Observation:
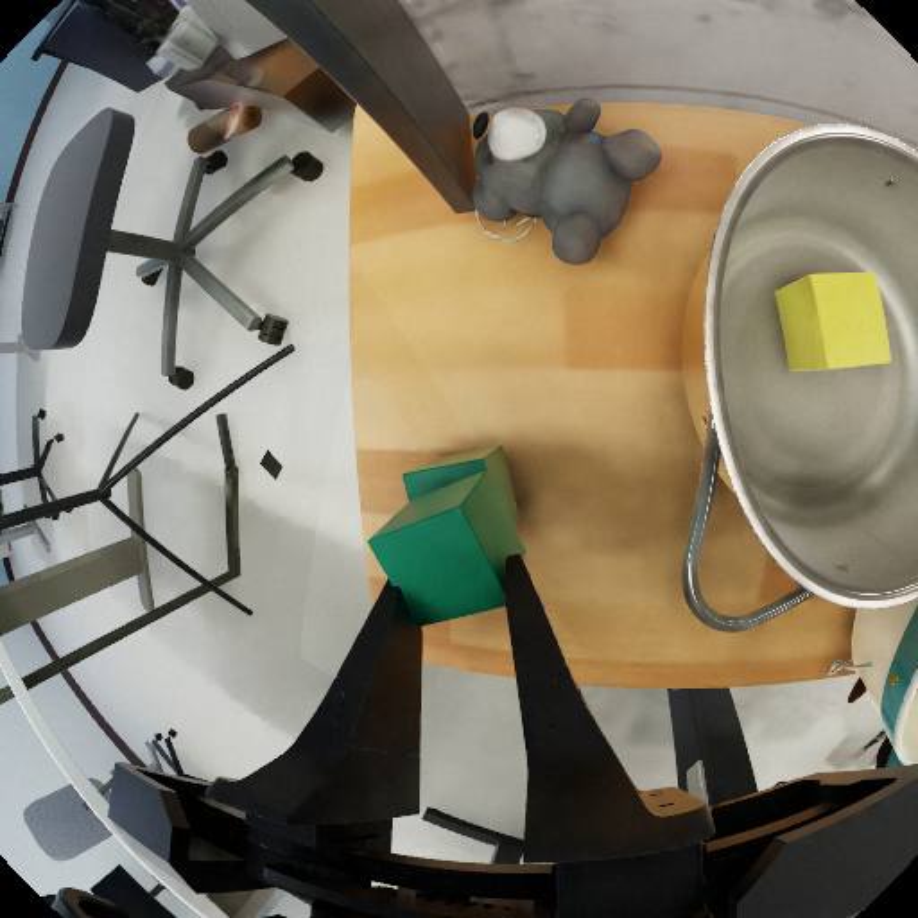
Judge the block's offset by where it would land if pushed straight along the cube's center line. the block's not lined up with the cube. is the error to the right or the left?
to the right
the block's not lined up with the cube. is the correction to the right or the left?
to the left
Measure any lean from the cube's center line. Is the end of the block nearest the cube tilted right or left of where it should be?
left
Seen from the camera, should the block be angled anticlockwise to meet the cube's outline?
No
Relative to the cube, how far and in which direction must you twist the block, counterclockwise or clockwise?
Twist it 11.9° clockwise.
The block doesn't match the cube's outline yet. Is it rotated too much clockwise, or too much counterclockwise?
It's rotated too much counterclockwise.
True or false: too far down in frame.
True
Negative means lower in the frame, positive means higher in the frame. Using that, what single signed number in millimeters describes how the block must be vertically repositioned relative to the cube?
+3.6 mm
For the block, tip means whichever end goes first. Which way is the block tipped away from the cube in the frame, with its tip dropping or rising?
rising
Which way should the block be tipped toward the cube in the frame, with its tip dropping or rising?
dropping
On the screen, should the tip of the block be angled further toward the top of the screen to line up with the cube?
No
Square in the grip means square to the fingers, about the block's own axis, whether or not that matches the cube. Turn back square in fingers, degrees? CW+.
+10.8°
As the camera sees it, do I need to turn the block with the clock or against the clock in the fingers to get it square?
with
